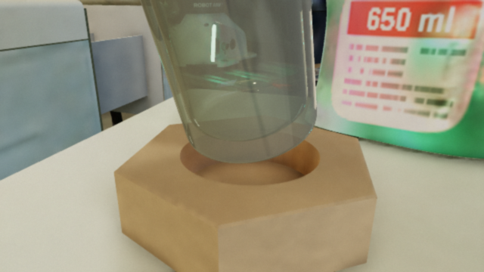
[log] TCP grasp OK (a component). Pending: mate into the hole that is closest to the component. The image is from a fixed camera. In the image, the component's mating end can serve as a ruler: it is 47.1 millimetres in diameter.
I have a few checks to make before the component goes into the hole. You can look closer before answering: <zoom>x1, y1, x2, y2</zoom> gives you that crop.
<zoom>120, 0, 390, 270</zoom>
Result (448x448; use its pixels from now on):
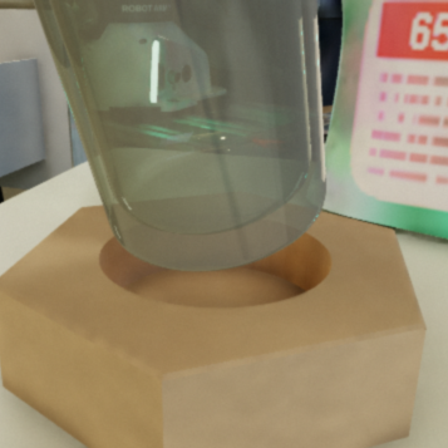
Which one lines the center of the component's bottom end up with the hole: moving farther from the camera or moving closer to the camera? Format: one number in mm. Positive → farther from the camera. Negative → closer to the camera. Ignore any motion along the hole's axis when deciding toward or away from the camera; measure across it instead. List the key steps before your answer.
Leading end at (217, 204), hole at (214, 252)
Gap along the axis ≈ 11.7 mm
Pushed straight in, it lands at (216, 253)
Its miss has a component of 0.9 px closer to the camera
Scale that way ≈ 1.76 px/mm
Offset = 0.9 / 1.76 = 0.5 mm
So: 0.5
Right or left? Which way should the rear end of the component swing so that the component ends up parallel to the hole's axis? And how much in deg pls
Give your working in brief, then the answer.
Leading end at (217, 204)
30 mm back along its center line: (192, 76)
If it were straight, that would be at (219, 62)
The difference has a component of 25.8 px left
At about 5.13 px/mm, that's 25.8 / 5.13 = 5.0 mm
Its rear end leans asin(5.0 / 30) = 10° that way, so its leading end points right
So: right, 10 deg
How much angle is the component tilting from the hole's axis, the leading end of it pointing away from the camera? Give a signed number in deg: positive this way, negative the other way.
17
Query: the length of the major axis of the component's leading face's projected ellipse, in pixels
213 px
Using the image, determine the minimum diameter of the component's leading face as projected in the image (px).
123 px
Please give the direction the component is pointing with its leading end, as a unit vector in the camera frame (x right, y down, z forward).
[0.17, 0.78, 0.60]
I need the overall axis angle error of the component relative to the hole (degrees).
20 deg
